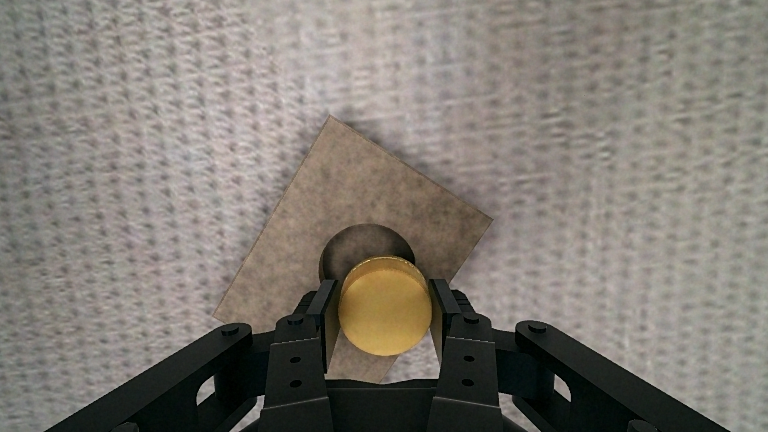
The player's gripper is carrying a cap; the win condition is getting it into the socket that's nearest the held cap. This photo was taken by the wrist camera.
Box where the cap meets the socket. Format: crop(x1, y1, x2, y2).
crop(290, 150, 500, 360)
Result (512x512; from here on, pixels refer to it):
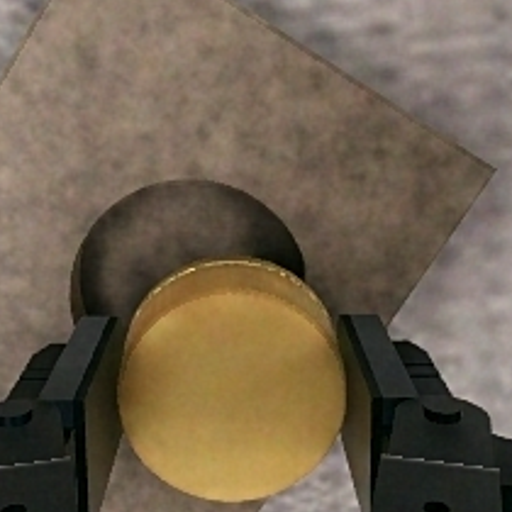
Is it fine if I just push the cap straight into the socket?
Not yet. Move the cap 8 mm left and 10 mm closer to the camera. Then guide it straight in.
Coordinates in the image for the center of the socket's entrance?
(189, 296)
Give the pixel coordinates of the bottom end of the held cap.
(231, 356)
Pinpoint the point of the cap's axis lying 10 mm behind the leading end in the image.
(231, 380)
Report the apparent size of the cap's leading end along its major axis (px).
212
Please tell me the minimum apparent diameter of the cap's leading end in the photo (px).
198
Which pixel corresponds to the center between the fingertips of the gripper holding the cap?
(230, 378)
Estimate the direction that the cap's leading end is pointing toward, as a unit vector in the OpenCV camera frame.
[-0.01, -0.19, 0.98]
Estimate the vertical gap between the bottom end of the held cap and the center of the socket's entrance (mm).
3
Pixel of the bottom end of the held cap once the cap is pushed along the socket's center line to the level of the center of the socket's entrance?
(231, 351)
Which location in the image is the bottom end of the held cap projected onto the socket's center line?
(189, 301)
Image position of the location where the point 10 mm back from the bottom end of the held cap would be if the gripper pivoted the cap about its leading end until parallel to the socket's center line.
(231, 379)
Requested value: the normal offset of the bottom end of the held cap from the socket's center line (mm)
13
